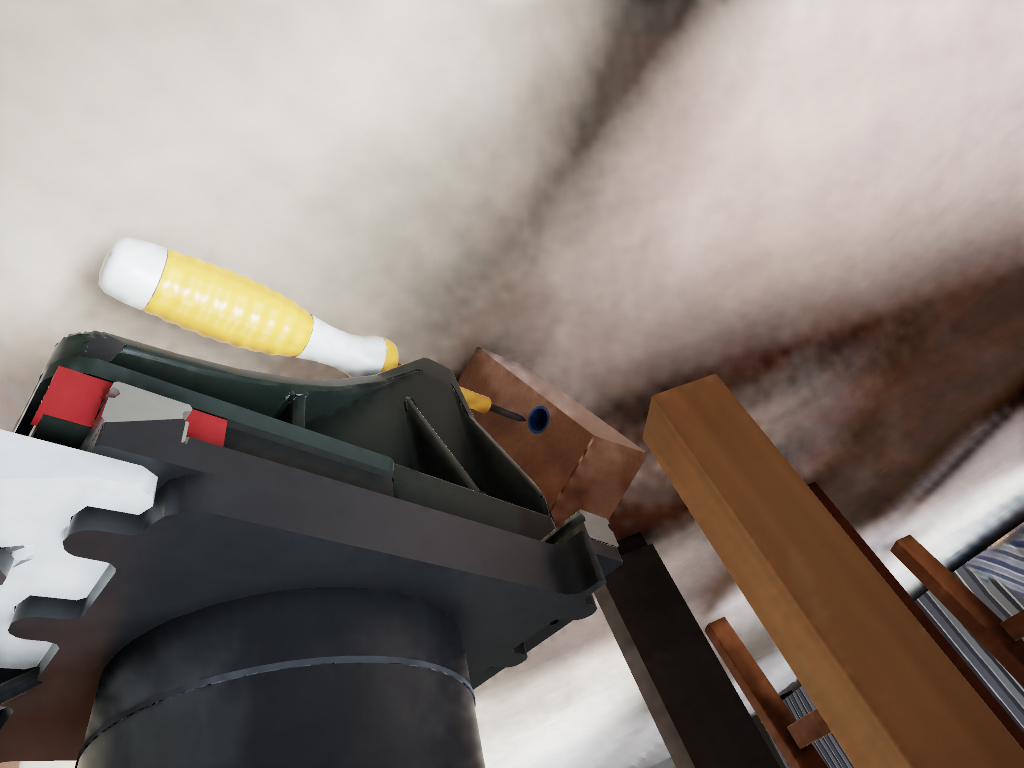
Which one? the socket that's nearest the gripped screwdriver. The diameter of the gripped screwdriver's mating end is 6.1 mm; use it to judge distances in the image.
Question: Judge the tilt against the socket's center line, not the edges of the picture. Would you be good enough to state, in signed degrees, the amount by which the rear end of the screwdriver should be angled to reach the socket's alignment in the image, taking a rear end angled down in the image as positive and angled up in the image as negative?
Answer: +2.2°

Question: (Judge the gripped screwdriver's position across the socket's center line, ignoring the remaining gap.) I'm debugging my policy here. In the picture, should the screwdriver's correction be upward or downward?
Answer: Upward

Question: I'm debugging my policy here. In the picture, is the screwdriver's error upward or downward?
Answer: Downward

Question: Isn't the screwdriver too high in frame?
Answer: No

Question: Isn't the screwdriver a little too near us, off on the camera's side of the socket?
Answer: No

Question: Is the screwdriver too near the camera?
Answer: No

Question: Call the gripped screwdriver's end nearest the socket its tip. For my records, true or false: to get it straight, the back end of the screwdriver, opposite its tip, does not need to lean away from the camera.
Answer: True

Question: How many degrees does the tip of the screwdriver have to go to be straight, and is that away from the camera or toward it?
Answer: 2.5°, away from the camera
